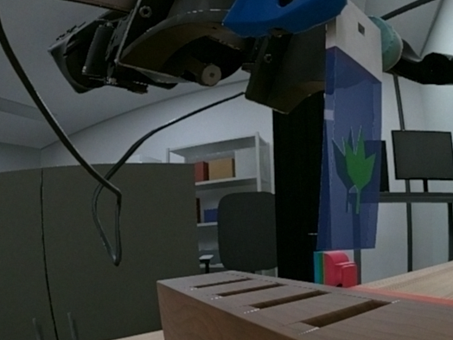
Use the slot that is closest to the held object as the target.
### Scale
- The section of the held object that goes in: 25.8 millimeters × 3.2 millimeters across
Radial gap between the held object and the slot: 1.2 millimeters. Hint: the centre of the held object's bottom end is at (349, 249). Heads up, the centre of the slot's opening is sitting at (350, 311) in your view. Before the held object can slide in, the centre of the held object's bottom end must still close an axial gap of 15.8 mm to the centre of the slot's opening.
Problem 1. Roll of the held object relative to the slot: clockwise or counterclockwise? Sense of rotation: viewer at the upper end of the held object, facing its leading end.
Counterclockwise
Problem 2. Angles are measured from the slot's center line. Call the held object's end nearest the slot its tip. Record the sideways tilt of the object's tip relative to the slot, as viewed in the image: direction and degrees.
Left, 6°
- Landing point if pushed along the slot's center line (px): (350, 305)
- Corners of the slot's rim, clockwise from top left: (300, 321), (373, 299), (391, 302), (319, 327)
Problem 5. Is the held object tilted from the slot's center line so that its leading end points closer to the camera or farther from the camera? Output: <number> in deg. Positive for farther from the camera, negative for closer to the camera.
+1
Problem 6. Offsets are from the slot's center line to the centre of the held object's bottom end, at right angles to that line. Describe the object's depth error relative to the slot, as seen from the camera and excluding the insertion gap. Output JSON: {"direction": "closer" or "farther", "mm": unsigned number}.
{"direction": "farther", "mm": 6.5}
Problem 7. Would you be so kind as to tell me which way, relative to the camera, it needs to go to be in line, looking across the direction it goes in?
Toward the camera
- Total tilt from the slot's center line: 7°
